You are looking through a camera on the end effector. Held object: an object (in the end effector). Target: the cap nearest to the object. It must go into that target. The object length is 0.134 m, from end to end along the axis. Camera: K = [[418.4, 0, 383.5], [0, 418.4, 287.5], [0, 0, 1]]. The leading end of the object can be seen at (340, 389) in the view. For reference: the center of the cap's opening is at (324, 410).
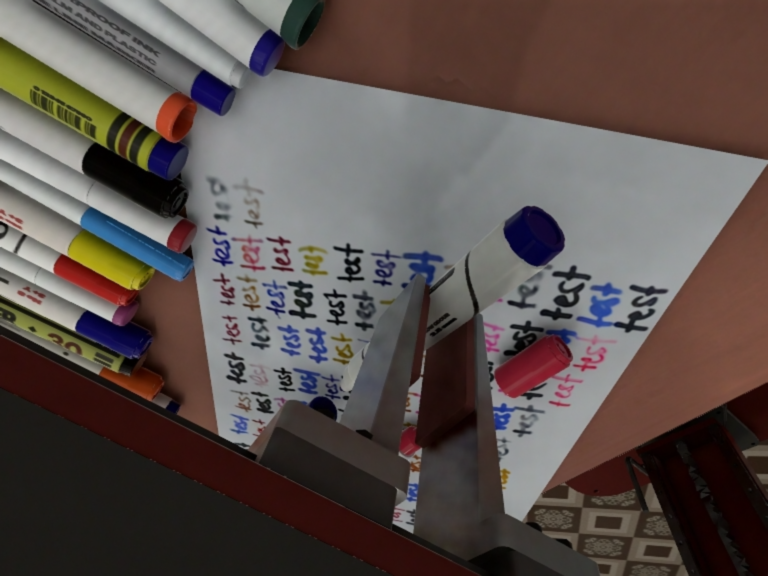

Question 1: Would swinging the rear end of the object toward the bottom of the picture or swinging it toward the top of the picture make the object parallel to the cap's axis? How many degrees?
0 degrees

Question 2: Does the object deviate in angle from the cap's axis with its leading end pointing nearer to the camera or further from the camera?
Further

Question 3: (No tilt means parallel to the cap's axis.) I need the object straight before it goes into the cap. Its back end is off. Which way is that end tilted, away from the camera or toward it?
Toward the camera.

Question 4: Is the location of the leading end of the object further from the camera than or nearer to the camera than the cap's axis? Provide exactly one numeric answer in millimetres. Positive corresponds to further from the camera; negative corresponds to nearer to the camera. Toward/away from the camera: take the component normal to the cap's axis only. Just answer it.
+2

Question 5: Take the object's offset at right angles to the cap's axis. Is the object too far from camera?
Yes

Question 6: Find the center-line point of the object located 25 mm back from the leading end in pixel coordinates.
(362, 372)

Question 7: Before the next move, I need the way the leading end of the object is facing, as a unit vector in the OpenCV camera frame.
[-0.46, 0.48, 0.75]

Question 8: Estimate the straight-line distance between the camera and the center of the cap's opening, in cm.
22.3 cm

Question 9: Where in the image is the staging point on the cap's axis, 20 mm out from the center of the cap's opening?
(346, 392)

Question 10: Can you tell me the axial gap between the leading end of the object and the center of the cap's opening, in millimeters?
16

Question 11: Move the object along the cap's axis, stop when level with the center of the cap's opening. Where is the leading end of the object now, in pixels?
(323, 403)

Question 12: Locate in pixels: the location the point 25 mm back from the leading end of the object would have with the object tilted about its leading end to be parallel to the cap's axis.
(371, 364)
